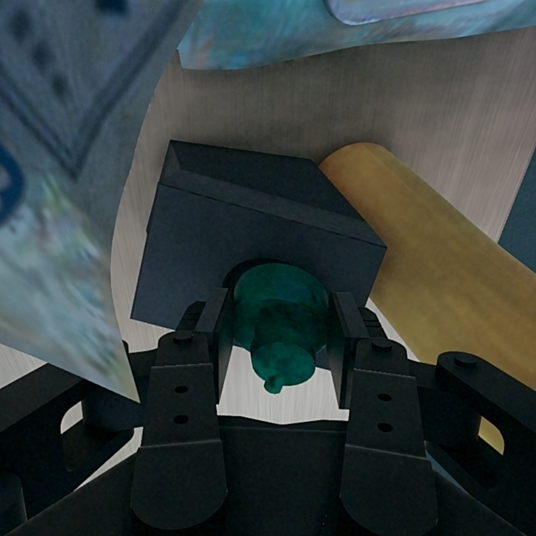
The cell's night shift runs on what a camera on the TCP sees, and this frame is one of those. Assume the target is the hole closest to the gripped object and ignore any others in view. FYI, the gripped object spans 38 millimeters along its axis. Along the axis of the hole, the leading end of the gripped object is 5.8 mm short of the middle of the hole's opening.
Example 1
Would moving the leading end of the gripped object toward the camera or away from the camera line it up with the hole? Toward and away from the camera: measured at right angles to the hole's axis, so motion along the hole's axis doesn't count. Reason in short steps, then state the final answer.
Leading end at (281, 297), hole at (270, 298)
Gap along the axis ≈ 5.8 mm
Pushed straight in, it lands at (281, 292)
Its miss has a component of 6.4 px toward the camera
Scale that way ≈ 2.41 px/mm
Offset = 6.4 / 2.41 = 2.7 mm
Final answer: away

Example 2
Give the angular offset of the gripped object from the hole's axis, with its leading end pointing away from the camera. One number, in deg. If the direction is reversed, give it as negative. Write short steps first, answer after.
If it were straight, the gripped object would be seen about 22° from end-on
It's seen about 35° from end-on
Its tail end leans 35 - 22 = 13° away from the camera, so its leading end points toward the camera
Final answer: -13

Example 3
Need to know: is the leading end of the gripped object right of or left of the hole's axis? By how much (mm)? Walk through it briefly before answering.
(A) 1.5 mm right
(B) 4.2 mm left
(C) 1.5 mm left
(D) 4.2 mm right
Leading end at (281, 297), hole at (270, 298)
Gap along the axis ≈ 5.8 mm
Pushed straight in, it lands at (281, 292)
Its miss has a component of 10.9 px right
Scale that way ≈ 2.59 px/mm
Offset = 10.9 / 2.59 = 4.2 mm
Final answer: D
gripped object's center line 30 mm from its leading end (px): (282, 351)
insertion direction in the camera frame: [0.02, -0.31, 0.95]
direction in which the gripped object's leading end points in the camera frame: [0.01, -0.52, 0.86]
